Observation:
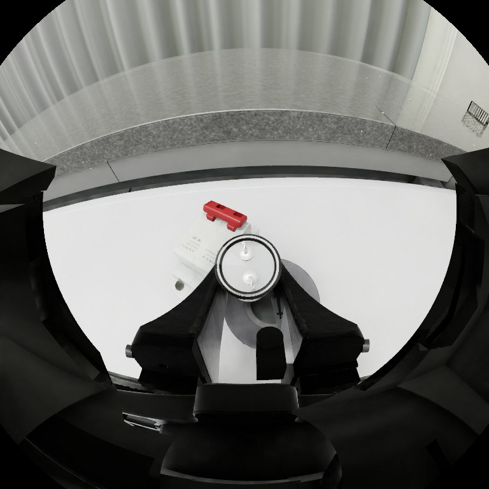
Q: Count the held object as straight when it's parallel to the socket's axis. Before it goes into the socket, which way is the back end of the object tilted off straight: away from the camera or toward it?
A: The back end is tilted 12° toward the camera.
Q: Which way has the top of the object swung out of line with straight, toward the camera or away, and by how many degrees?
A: Toward the camera, 12°
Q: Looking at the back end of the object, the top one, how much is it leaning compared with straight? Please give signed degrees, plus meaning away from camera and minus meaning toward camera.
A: -12°
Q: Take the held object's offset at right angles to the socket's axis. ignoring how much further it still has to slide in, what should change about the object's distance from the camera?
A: make it closer
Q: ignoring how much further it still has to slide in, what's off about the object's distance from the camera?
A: it's too far
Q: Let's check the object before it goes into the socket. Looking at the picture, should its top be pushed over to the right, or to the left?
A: Left
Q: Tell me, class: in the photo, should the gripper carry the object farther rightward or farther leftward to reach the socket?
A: It should carry it farther rightward.
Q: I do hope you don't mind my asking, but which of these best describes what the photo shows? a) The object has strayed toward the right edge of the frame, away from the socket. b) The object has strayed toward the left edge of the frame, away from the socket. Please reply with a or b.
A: b
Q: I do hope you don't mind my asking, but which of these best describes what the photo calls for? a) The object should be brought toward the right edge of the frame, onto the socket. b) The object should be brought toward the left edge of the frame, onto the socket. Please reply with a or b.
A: a
